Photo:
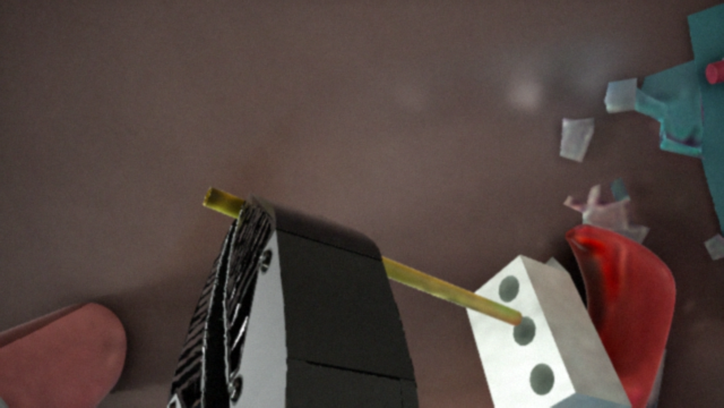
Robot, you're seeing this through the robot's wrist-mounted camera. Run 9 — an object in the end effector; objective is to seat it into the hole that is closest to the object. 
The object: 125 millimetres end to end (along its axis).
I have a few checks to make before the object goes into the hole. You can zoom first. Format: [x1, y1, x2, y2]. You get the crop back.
[430, 270, 560, 400]
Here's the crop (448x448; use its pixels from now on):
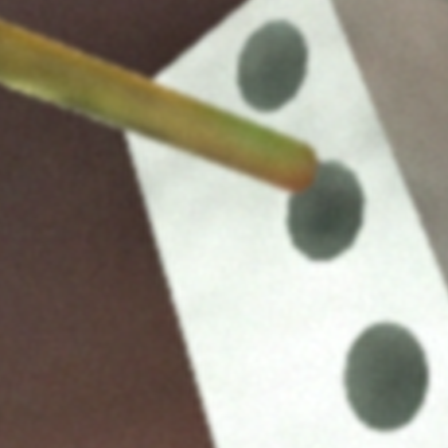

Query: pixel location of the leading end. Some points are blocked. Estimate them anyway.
(298, 167)

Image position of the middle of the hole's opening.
(324, 210)

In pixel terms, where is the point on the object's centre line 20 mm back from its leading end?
(164, 115)

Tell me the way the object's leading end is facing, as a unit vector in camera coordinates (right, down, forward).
[0.84, 0.37, 0.40]

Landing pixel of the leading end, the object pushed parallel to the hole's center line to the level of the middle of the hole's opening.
(350, 184)

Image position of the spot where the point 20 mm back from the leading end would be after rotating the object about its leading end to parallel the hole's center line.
(166, 126)

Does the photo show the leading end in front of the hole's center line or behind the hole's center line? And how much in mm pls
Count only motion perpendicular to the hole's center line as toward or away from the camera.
in front, 2.8 mm

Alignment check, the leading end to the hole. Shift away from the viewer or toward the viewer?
away

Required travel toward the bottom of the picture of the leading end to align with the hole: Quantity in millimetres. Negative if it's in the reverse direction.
3.7

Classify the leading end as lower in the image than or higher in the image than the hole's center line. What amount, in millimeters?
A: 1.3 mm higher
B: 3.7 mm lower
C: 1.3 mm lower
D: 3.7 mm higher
D

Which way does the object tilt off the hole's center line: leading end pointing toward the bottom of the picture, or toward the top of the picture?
down

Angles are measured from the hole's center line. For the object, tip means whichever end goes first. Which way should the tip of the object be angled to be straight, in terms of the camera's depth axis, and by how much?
Away from the camera, 2°

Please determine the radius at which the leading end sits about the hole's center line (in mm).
4.7 mm
